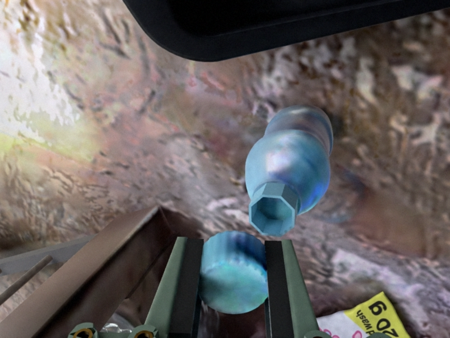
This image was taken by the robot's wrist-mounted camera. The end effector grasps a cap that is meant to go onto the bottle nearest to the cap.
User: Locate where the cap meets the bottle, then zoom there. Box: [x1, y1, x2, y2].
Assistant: [170, 160, 330, 320]
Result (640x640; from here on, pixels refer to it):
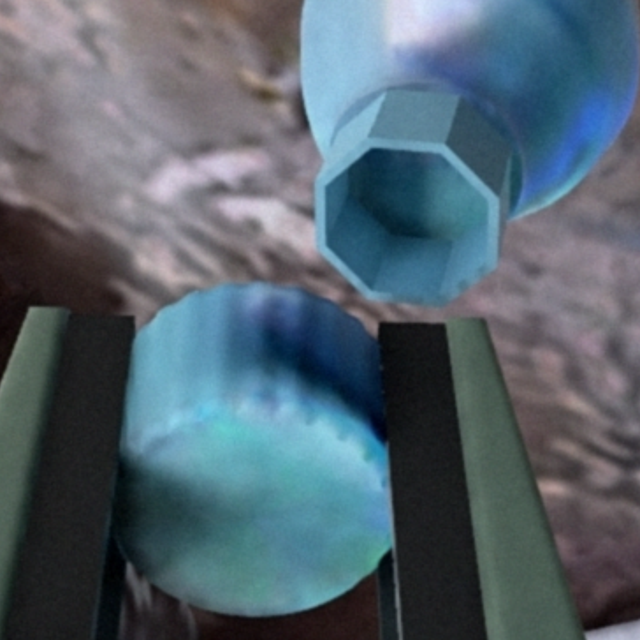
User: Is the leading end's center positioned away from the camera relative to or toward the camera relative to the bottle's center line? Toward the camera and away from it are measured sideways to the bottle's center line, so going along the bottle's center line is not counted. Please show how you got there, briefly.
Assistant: Leading end at x=256, y=389, bottle at x=405, y=224
Gap along the axis ≈ 37.4 mm
Pushed straight on, it lands at x=323, y=232
Its miss has a component of 38.4 px away from the camera
Scale that way ≈ 6.38 px/mm
Offset = 38.4 / 6.38 = 6.0 mm
So: Away
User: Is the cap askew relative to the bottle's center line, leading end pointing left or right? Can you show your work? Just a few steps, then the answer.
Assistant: Leading end at x=256, y=389
10 mm back along its center line: x=254, y=452
If it were straight, that would be at x=233, y=442
The difference has a component of 23.1 px right
At about 9.24 px/mm, that's 23.1 / 9.24 = 2.5 mm
Its rear end leans asin(2.5 / 10) = 14° that way, so its leading end points left
So: Left
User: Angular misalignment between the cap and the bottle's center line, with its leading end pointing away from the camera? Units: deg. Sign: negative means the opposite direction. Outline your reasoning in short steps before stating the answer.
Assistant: Leading end at x=256, y=389
10 mm back along its center line: x=254, y=452
If it were straight, that would be at x=233, y=442
The difference has a component of 3.0 px away from the camera
At about 7.28 px/mm, that's 3.0 / 7.28 = 0.4 mm
Its rear end leans asin(0.4 / 10) = 2° that way, so its leading end points toward the camera
So: -2
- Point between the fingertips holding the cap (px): x=255, y=395
